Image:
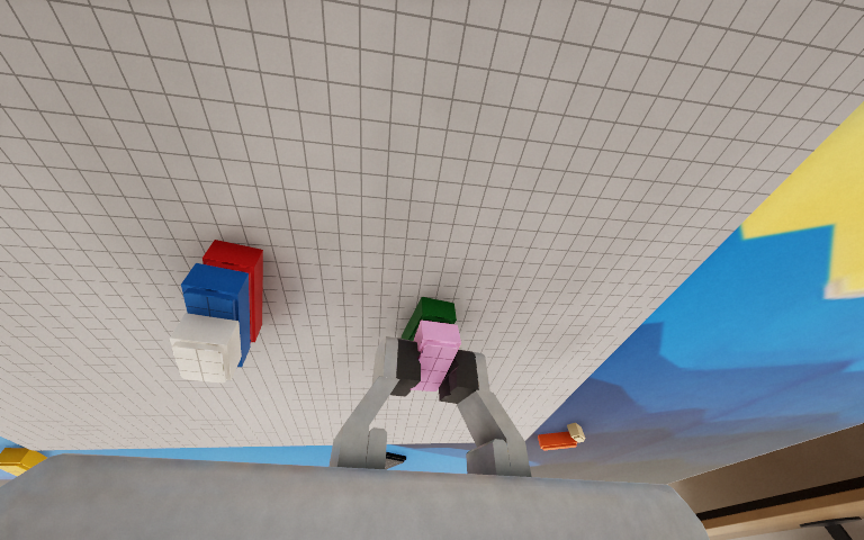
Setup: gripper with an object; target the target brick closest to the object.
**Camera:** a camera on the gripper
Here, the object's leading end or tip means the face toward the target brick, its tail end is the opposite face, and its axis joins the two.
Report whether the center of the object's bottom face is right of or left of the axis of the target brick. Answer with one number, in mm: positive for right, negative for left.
0
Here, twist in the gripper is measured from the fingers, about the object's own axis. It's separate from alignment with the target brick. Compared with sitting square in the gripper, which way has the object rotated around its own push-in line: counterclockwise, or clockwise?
It has rotated counterclockwise, by 5 degrees.
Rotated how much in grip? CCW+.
+5°
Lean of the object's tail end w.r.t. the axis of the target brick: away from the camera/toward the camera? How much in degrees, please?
toward, 7°
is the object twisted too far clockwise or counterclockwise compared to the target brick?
counterclockwise
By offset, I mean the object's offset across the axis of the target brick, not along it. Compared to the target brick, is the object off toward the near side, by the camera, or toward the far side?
Toward the near side, 3 mm.
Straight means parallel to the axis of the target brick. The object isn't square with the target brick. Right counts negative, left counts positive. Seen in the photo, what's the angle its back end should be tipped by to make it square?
2°
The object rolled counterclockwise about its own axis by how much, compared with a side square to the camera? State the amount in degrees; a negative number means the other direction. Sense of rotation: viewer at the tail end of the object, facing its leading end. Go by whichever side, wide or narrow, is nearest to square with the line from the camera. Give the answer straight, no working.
-20
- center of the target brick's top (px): (427, 341)
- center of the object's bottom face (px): (429, 347)
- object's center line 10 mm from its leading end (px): (431, 367)
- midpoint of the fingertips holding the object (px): (430, 347)
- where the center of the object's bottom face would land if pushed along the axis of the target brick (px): (428, 337)
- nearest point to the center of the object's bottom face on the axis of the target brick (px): (428, 351)
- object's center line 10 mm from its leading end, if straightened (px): (430, 369)
